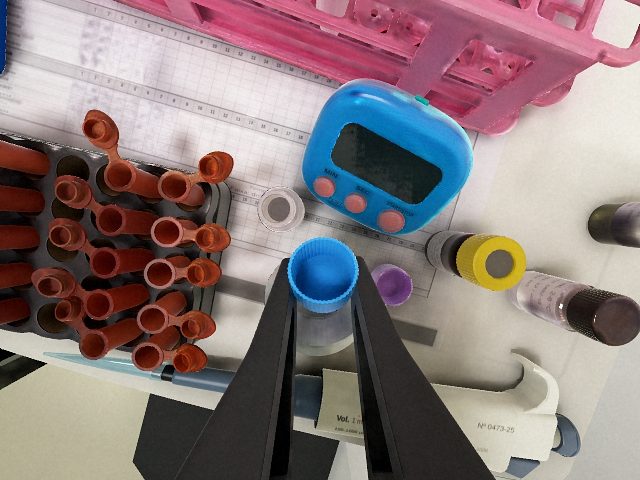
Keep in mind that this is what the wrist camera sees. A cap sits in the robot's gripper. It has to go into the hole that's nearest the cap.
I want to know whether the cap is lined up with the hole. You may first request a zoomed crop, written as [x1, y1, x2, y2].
[220, 220, 420, 420]
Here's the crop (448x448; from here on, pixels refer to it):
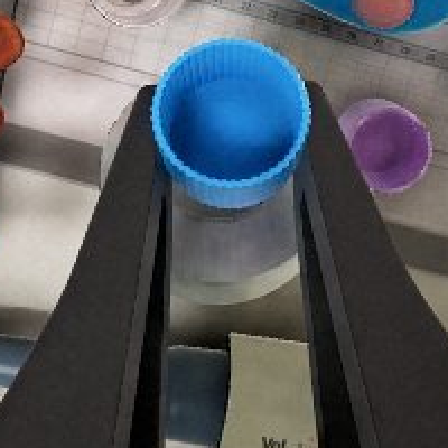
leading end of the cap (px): (231, 139)
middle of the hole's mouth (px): (217, 162)
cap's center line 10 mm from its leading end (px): (230, 119)
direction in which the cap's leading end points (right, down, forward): [0.01, 0.42, 0.91]
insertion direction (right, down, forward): [0.01, 0.60, 0.80]
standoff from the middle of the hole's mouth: 29.3 mm
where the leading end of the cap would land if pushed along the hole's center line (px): (230, 214)

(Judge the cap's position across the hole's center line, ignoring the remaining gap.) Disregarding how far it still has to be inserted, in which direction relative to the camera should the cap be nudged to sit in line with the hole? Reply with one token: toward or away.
away

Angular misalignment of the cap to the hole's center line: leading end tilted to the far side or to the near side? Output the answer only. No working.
far side

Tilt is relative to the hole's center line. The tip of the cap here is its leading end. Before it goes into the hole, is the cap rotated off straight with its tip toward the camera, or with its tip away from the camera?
It's rotated with its tip away from the camera.
